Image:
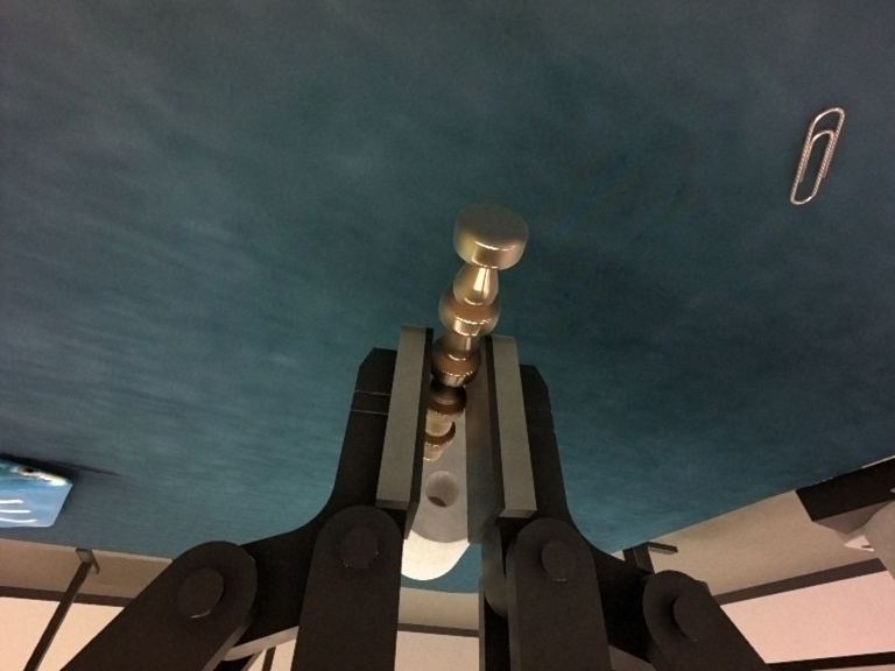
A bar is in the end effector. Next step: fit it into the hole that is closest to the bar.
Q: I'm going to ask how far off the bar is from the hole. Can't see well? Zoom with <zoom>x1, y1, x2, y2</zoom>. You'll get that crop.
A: <zoom>330, 380, 530, 580</zoom>
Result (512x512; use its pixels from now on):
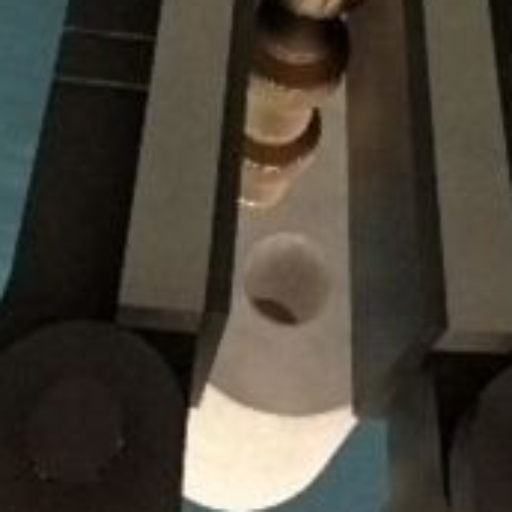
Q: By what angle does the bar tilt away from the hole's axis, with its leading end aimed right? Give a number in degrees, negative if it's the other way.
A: +1
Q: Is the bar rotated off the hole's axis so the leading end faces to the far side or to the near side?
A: Far side
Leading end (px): (251, 184)
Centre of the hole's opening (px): (288, 278)
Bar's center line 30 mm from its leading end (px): (290, 47)
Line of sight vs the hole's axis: 25 degrees
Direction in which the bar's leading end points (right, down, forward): [-0.16, 0.63, 0.76]
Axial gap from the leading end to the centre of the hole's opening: 22.2 mm
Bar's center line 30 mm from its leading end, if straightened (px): (300, 35)
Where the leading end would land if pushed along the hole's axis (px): (225, 264)
